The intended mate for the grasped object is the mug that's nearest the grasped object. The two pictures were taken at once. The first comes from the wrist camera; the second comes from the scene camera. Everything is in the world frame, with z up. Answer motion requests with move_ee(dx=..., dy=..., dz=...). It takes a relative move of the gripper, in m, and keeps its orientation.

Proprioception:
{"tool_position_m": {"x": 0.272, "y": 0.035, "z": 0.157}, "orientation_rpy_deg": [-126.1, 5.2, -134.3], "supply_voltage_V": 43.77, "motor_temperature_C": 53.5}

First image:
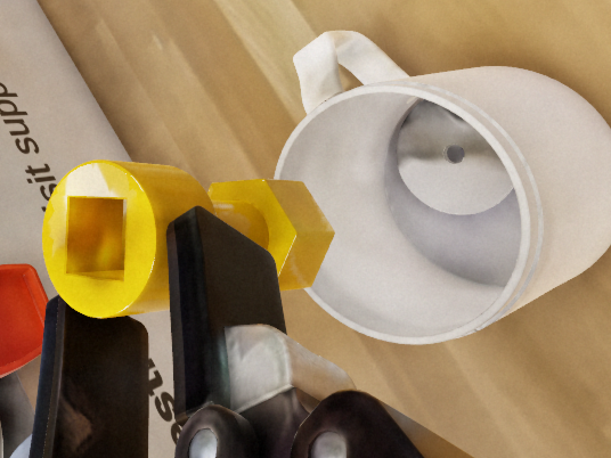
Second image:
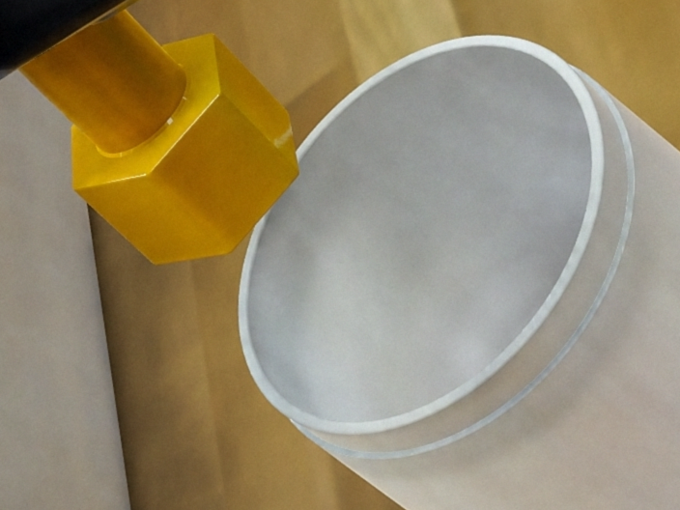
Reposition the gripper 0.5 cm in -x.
move_ee(dx=-0.005, dy=0.000, dz=0.000)
